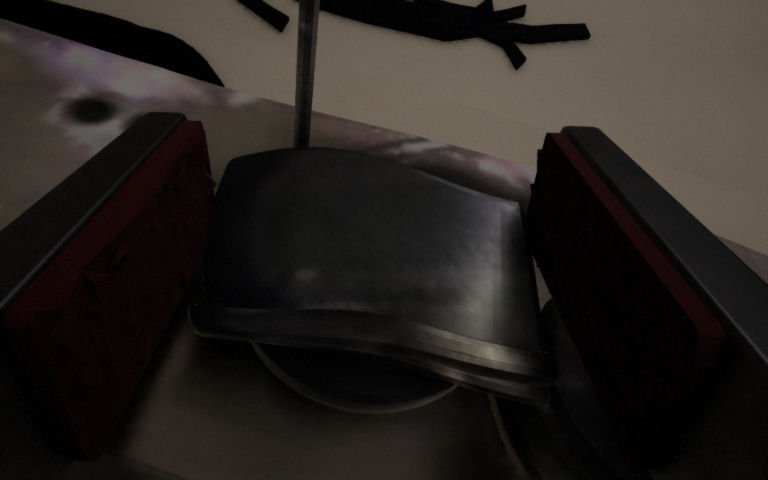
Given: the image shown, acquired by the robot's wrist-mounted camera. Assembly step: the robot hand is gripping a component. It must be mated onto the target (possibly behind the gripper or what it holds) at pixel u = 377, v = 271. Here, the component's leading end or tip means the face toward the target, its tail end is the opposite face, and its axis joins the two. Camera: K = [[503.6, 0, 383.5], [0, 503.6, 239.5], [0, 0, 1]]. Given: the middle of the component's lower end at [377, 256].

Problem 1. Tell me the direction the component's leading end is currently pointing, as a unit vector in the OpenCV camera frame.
[-0.03, 0.43, 0.90]
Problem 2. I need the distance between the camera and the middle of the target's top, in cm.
7.7 cm
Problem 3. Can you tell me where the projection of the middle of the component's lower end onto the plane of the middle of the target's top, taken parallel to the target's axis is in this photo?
[372, 272]
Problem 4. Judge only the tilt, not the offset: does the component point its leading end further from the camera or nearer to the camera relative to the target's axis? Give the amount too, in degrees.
further, 9 degrees
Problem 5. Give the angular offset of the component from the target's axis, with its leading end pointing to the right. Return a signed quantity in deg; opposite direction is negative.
5
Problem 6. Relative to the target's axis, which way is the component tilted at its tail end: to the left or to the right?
left
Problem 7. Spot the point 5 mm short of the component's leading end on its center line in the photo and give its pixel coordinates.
[378, 242]
